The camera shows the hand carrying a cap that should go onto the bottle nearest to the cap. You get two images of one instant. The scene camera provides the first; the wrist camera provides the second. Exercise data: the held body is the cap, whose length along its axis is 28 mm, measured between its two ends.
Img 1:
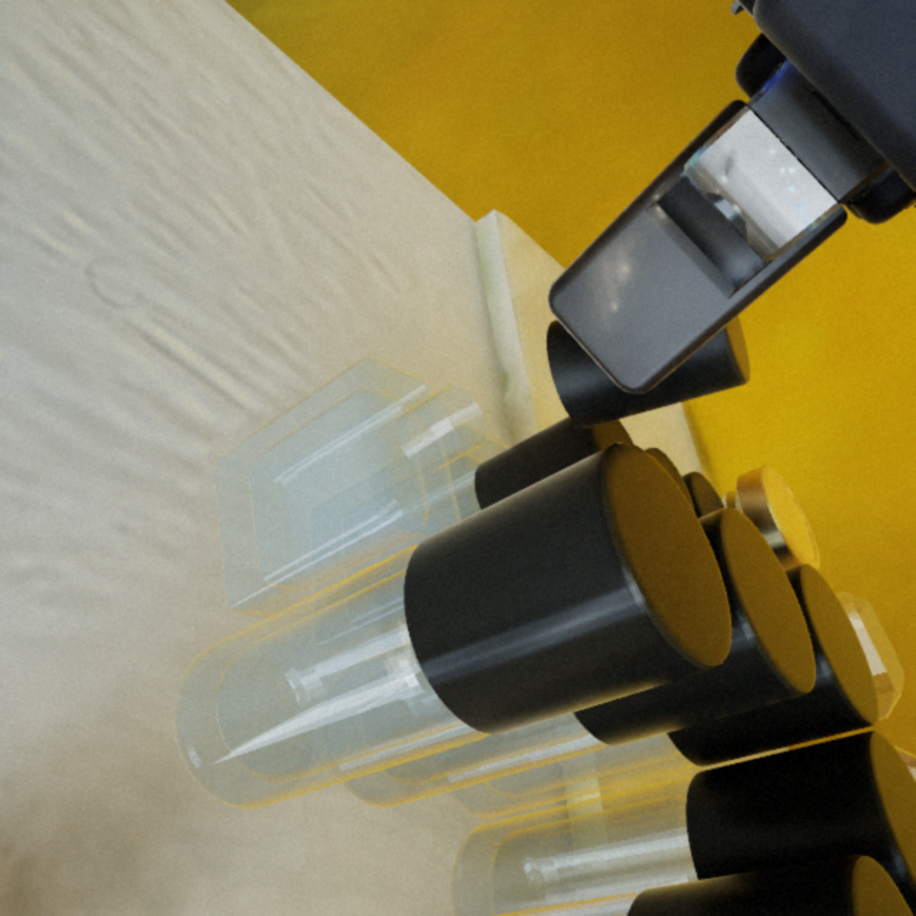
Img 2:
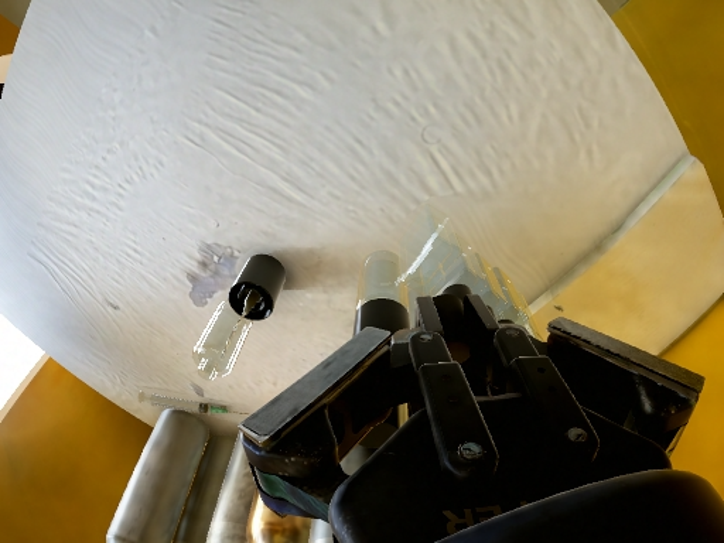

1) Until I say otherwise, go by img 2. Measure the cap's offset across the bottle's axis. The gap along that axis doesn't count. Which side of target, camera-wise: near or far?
Far.
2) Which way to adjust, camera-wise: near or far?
Near.
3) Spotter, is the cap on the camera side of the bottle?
No
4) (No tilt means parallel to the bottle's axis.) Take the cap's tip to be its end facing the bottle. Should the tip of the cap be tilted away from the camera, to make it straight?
Yes
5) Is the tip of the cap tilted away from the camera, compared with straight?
No
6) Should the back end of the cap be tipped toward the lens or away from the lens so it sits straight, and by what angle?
Toward the lens, 12°
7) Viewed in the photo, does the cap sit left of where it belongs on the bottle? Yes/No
No
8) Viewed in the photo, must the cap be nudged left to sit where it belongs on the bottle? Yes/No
Yes
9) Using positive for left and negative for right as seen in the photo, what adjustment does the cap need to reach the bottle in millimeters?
+2 mm
